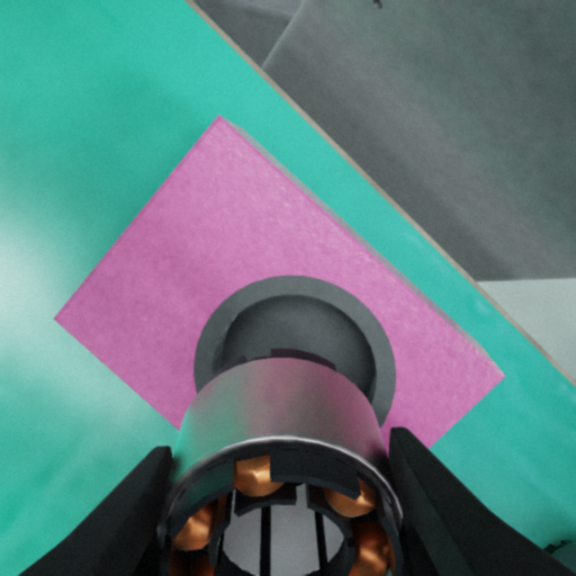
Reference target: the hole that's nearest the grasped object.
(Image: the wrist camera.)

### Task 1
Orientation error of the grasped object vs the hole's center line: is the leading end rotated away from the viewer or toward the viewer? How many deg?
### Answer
9.7° toward

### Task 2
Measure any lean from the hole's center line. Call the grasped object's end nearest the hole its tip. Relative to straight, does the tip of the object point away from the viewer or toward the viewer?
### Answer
toward

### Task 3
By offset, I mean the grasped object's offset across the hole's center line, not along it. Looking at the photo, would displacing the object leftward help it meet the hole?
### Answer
Yes

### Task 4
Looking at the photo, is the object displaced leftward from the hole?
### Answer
No

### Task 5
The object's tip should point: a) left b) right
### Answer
b

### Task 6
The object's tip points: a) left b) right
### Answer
a

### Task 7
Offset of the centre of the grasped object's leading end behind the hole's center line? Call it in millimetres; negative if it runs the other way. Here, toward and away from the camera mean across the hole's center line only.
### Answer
0
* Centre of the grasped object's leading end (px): (279,425)
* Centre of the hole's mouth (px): (292,375)
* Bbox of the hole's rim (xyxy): [212, 295, 375, 453]
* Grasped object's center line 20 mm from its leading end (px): (280,484)
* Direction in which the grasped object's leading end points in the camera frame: [-0.02, -0.38, 0.93]
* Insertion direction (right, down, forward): [0.12, -0.17, 0.98]
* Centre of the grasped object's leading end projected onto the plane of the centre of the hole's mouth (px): (295,377)
